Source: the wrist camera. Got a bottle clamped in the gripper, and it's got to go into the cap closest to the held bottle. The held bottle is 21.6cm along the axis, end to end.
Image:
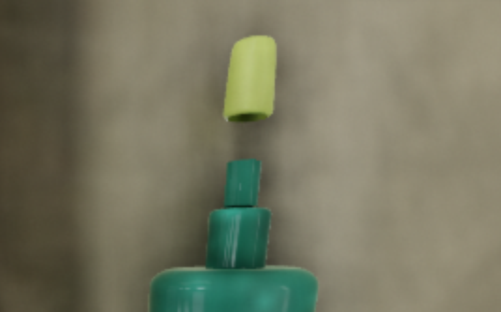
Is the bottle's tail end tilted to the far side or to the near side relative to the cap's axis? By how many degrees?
1 degree to the near side
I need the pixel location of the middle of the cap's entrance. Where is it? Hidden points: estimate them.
(247, 117)
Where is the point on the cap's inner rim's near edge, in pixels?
(247, 113)
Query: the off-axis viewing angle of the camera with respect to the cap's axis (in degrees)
80
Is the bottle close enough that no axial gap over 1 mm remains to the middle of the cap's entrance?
No
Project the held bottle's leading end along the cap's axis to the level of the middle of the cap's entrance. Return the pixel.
(248, 116)
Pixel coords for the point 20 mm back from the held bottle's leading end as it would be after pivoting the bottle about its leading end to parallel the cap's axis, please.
(236, 247)
